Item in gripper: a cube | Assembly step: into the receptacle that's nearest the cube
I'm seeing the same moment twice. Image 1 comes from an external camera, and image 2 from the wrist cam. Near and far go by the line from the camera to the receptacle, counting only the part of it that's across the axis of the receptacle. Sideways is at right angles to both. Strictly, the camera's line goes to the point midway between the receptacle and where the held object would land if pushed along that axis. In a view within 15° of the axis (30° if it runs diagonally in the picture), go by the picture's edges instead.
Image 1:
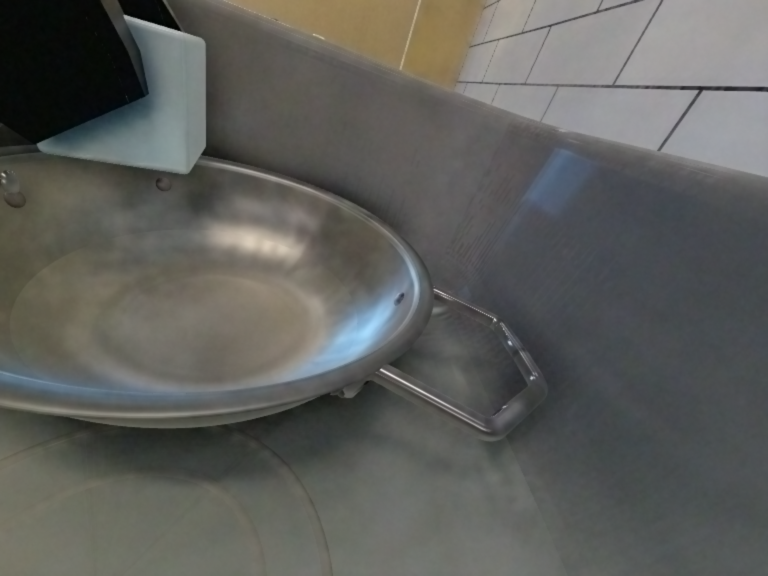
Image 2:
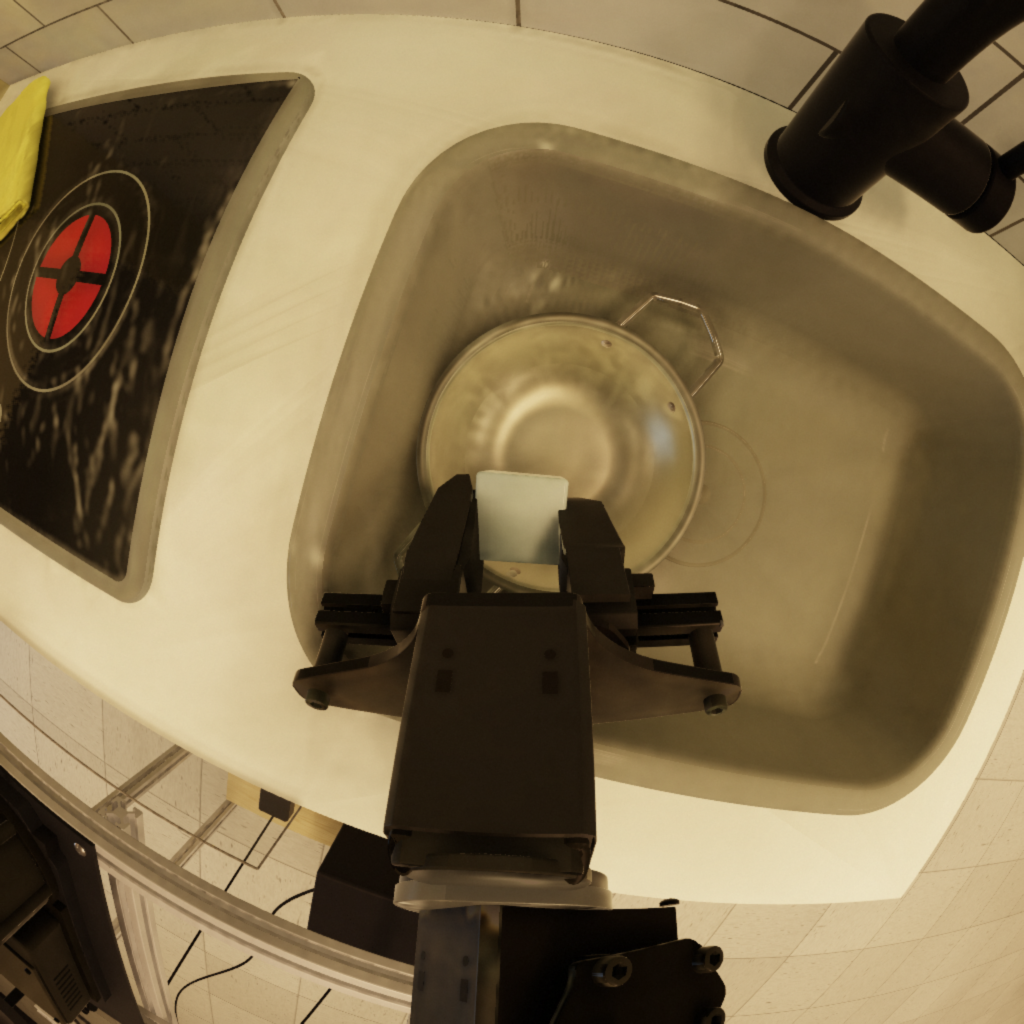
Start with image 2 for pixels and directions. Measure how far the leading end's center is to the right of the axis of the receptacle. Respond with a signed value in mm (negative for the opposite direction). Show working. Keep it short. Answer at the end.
Leading end at (523, 509), receptacle at (562, 454)
Gap along the axis ≈ 8.1 mm
Pushed straight in, it lands at (523, 508)
Its miss has a component of 38.8 px left
Scale that way ≈ 3.02 px/mm
Offset = 38.8 / 3.02 = 12.8 mm
Answer: -12.8

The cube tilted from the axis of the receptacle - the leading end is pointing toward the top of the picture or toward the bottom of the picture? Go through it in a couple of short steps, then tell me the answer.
Leading end at (523, 509)
20 mm back along its center line: (520, 517)
If it were straight, that would be at (522, 513)
The difference has a component of 4.0 px toward the bottom of the picture
At about 3.59 px/mm, that's 4.0 / 3.59 = 1.1 mm
Its back end leans asin(1.1 / 20) = 3° that way, so its leading end points toward the top of the picture
Answer: Up

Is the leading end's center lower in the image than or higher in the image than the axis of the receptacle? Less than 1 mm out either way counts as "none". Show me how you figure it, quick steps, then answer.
Leading end at (523, 509), receptacle at (562, 454)
Gap along the axis ≈ 8.1 mm
Pushed straight in, it lands at (523, 508)
Its miss has a component of 53.5 px toward the bottom of the picture
Scale that way ≈ 3.02 px/mm
Offset = 53.5 / 3.02 = 17.7 mm
Answer: Lower

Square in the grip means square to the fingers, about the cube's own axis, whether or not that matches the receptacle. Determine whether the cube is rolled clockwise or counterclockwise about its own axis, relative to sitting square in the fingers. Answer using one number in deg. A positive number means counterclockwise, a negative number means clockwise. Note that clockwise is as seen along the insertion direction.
-5

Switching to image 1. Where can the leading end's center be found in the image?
(137, 151)

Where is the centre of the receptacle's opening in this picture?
(227, 222)

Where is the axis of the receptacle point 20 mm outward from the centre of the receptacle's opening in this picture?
(233, 128)

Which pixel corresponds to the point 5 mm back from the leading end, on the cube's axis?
(134, 125)

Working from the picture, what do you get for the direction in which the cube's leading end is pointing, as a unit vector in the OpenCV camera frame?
[-0.25, 0.83, 0.50]

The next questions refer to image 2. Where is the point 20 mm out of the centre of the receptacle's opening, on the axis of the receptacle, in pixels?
(566, 451)

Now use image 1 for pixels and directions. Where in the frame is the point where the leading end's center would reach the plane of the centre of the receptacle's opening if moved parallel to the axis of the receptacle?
(140, 187)

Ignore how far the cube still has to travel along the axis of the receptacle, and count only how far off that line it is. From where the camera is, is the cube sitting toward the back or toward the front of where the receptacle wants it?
back

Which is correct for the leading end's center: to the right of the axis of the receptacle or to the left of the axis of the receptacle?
Left

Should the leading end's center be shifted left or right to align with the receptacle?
Right
